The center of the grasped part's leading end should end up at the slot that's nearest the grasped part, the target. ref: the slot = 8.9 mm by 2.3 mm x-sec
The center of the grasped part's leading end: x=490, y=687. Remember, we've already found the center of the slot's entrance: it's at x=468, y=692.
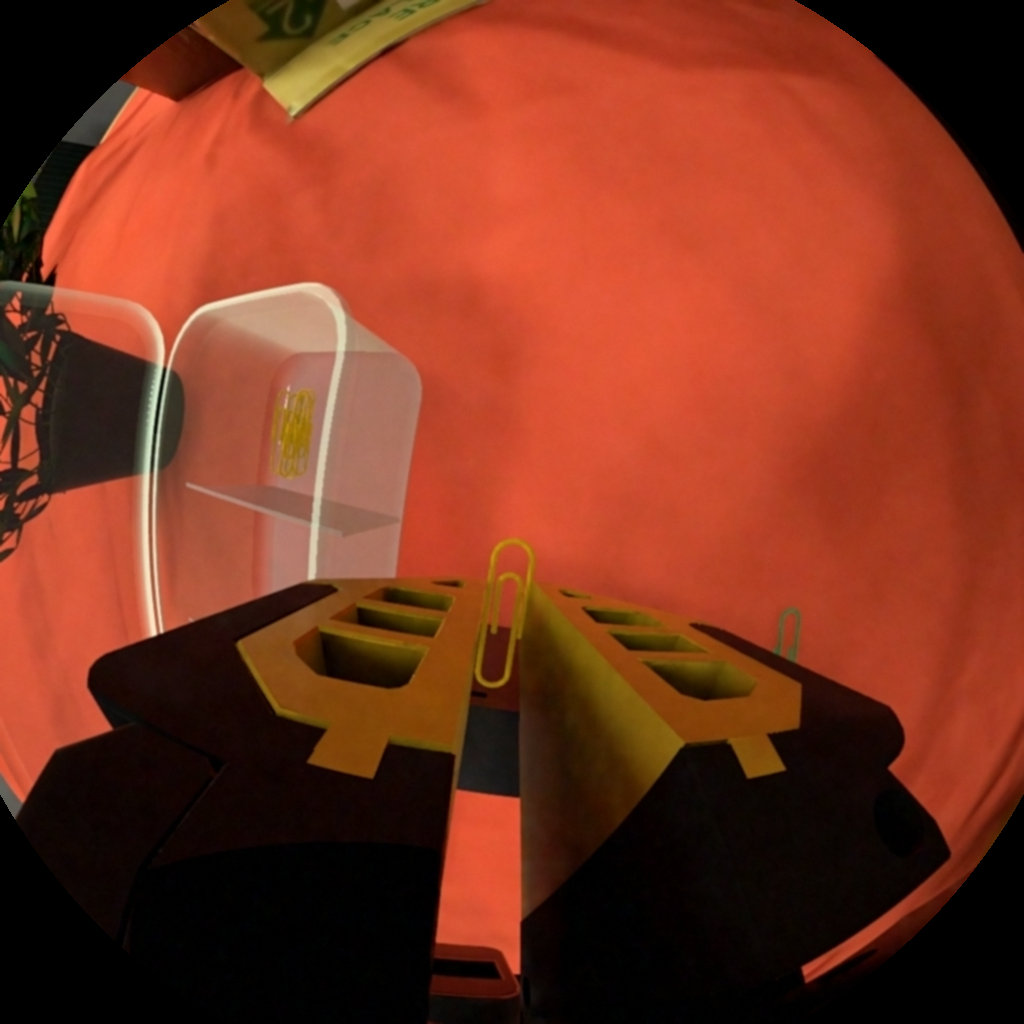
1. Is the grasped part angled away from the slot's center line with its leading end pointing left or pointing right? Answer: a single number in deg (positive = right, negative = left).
1.3

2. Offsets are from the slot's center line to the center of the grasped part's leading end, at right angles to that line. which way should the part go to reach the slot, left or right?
left

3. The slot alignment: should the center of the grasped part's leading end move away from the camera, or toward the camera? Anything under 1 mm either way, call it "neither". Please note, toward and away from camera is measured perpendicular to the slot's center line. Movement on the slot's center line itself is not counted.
neither
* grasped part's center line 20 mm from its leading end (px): x=502, y=607
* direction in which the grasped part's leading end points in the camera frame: [-0.14, 0.98, 0.14]
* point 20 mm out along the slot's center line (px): x=480, y=614
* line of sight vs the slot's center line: 56.8 deg
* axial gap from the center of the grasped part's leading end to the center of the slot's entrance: 2.6 mm
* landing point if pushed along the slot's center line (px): x=489, y=696
